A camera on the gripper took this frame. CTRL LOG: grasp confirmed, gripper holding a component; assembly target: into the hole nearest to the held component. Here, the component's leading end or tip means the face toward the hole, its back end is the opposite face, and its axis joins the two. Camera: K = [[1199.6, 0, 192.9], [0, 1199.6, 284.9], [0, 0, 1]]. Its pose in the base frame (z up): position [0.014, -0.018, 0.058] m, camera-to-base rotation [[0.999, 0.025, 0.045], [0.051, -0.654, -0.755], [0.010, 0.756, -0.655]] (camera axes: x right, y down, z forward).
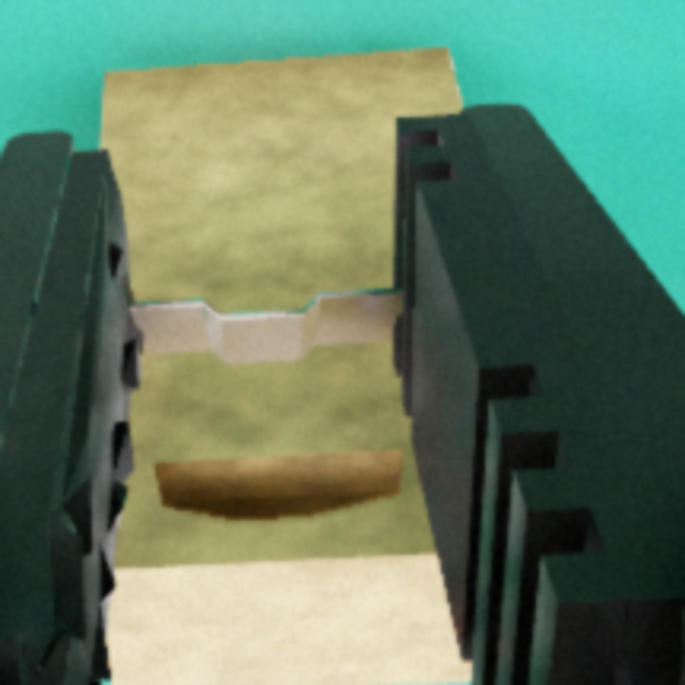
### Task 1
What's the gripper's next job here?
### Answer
Swing the component's back end 23 degrees away from the camera, pivoting on its leading end. Move the component 1.7 mm away from the camera. Then push it straight in.
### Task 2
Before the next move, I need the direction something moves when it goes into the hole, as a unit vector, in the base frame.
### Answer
[0.13, -0.99, 0.00]
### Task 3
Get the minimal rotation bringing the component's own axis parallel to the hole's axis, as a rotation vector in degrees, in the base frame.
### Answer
[-23, -3, 1]
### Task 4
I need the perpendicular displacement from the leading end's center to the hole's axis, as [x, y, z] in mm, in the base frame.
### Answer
[-0.1, 0.0, -1.7]
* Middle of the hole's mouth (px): [280, 486]
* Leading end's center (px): [273, 337]
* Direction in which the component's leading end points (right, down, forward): [0.06, 0.30, 0.95]
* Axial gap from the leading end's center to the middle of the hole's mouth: 20.9 mm
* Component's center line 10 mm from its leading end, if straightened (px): [268, 228]
